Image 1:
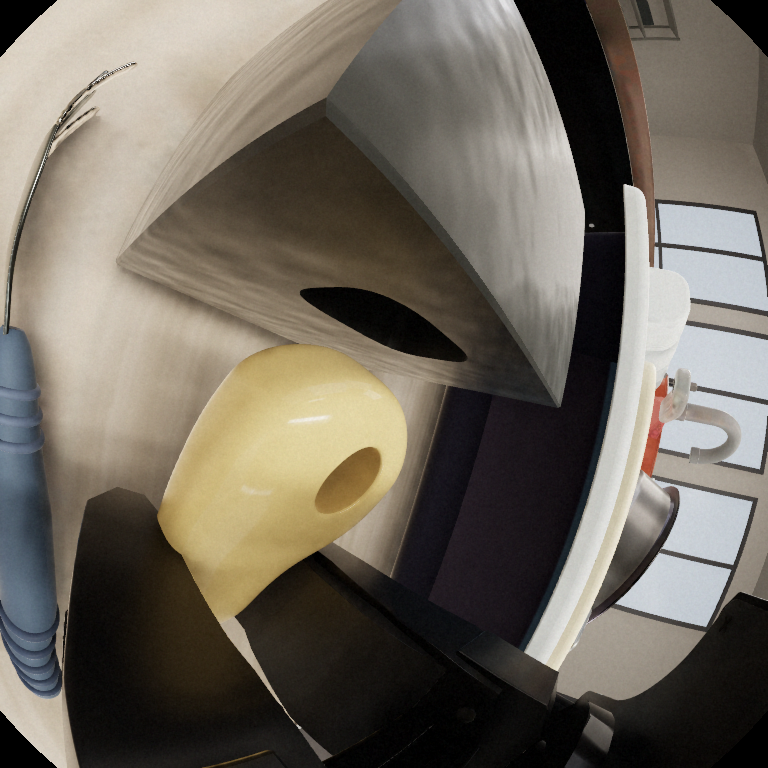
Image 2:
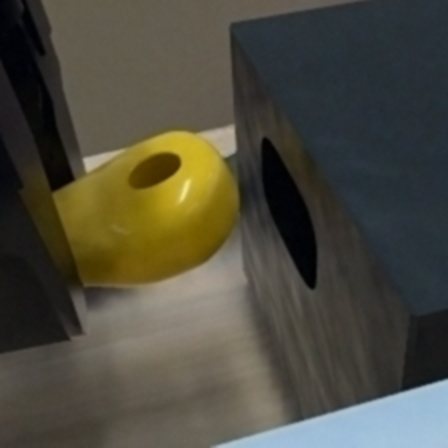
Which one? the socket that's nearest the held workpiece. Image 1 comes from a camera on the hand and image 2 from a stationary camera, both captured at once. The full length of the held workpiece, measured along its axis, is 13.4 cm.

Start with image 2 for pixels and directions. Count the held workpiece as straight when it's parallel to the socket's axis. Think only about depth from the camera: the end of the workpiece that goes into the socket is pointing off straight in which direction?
Toward the camera
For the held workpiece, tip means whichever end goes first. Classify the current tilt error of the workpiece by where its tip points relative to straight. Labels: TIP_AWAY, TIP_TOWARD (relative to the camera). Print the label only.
TIP_TOWARD
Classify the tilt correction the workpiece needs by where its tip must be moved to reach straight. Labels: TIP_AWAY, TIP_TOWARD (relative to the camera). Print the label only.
TIP_AWAY
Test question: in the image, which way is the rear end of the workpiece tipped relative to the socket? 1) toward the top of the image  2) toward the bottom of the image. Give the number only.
2
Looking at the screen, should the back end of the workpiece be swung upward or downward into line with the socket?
upward
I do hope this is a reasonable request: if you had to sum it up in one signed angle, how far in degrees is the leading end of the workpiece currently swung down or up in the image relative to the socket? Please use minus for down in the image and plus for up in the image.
+9.2°
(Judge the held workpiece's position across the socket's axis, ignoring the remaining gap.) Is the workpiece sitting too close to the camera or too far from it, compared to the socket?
Too far
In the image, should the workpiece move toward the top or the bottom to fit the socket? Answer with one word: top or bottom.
bottom
